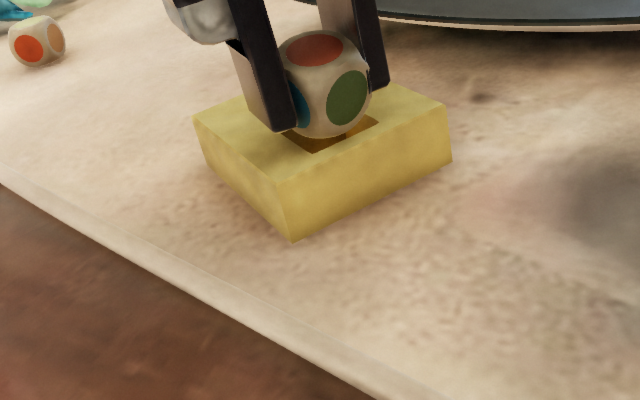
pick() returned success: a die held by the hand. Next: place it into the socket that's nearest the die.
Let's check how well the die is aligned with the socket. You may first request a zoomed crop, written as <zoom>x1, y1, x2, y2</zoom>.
<zoom>240, 10, 420, 190</zoom>
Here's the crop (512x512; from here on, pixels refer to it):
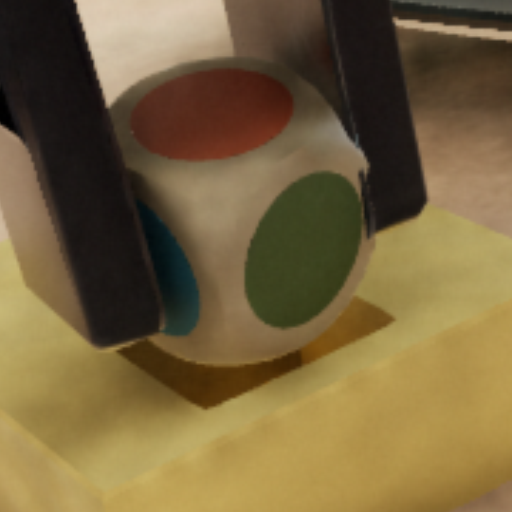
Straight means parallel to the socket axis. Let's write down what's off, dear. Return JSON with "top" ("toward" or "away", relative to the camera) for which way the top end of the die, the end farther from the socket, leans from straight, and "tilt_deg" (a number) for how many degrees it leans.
{"top": "toward", "tilt_deg": 11.8}
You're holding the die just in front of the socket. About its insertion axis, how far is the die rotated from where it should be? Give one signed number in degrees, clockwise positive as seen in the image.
-10.7°
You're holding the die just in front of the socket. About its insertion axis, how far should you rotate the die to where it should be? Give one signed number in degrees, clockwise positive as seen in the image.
+10.7°
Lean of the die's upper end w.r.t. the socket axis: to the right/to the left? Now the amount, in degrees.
right, 3.5°
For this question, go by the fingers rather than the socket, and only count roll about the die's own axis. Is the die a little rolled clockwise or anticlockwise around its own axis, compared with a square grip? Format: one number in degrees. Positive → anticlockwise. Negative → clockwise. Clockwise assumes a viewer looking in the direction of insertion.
15.3
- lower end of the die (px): (241, 301)
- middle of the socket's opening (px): (245, 329)
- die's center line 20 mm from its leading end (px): (215, 124)
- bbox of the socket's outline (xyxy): [97, 257, 402, 412]
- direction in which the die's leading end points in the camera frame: [0.12, 0.71, 0.69]
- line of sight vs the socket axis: 64.0°
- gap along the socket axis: 3 mm
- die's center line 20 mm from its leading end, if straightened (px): (197, 107)
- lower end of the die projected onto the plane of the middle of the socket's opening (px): (247, 329)
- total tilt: 12.3°
